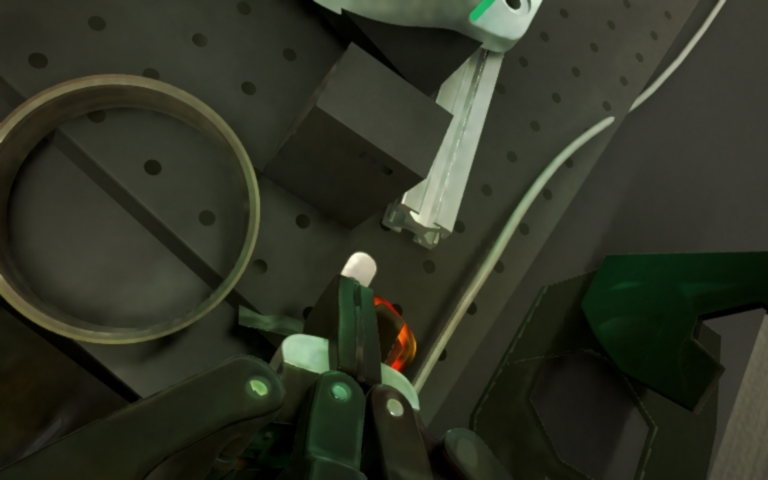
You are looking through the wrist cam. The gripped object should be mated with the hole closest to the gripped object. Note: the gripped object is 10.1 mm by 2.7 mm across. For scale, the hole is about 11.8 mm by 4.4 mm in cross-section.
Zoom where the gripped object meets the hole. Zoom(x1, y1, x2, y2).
zoom(280, 120, 510, 350)
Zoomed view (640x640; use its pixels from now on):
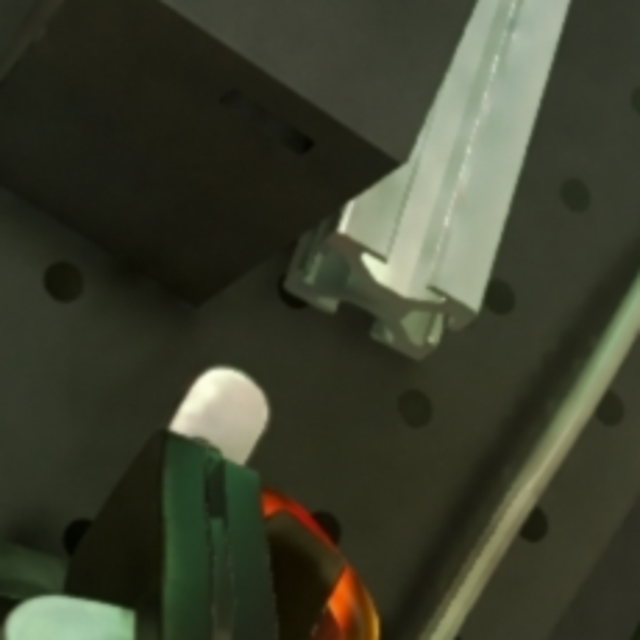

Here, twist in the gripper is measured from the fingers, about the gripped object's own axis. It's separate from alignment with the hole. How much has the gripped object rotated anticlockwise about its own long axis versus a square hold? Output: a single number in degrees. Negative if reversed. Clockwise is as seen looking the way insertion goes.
8

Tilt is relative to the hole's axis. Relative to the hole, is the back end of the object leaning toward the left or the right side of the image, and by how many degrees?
Toward the left side, 5 degrees

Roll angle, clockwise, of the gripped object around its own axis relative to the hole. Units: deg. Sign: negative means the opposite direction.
-5

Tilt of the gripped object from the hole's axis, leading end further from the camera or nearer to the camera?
Nearer

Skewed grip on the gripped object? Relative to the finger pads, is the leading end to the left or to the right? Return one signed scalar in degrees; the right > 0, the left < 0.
10
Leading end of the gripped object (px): [244, 375]
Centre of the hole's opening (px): [267, 122]
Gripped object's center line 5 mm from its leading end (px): [222, 414]
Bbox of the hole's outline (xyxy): [217, 86, 317, 156]
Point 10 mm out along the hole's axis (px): [234, 189]
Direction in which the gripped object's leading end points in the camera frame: [0.47, -0.83, 0.30]

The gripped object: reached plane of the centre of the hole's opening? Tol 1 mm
No
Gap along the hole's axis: 30.3 mm
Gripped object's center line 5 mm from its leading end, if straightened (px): [227, 414]
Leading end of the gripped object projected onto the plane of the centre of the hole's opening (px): [344, 158]
